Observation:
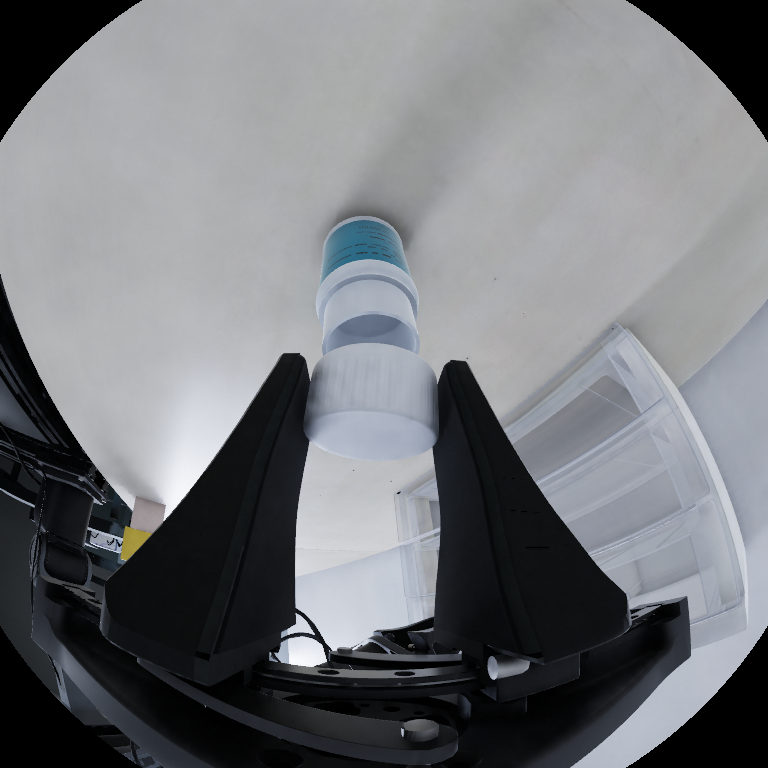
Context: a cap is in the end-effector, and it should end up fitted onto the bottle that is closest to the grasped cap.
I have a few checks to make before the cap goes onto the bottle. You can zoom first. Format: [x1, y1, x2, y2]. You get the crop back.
[260, 280, 470, 490]
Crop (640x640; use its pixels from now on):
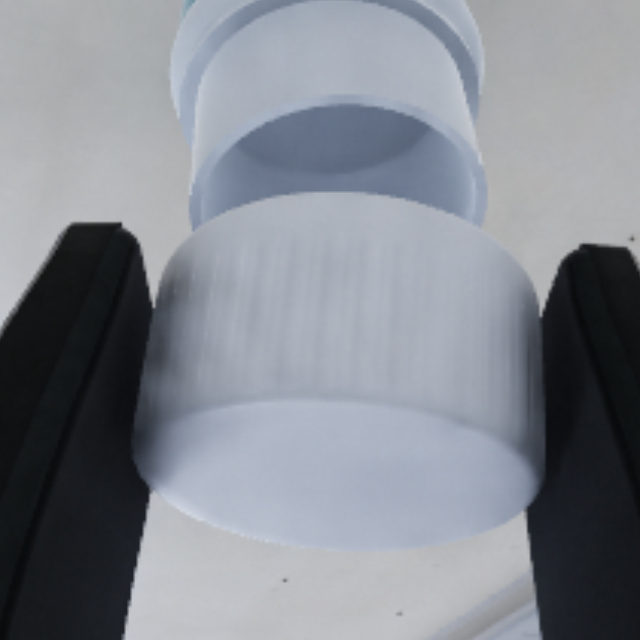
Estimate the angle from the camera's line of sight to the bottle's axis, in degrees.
45
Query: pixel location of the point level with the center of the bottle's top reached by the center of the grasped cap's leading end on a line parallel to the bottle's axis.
[339, 215]
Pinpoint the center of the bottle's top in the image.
[339, 212]
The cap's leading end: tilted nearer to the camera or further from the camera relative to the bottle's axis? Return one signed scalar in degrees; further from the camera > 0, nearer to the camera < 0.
-6
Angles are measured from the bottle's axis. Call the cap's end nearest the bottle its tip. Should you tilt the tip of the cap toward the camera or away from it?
away
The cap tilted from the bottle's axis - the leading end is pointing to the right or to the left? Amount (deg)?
8° right
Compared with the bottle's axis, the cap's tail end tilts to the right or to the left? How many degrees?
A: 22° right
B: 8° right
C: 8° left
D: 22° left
C
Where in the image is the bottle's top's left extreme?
[190, 227]
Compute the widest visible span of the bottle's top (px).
299
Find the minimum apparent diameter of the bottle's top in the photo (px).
212
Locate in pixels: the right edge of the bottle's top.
[488, 199]
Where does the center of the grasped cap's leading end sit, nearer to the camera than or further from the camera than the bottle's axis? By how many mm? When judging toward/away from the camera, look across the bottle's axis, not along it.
0.4 mm further
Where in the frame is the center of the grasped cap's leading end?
[348, 311]
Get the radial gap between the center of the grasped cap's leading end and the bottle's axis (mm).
0.4
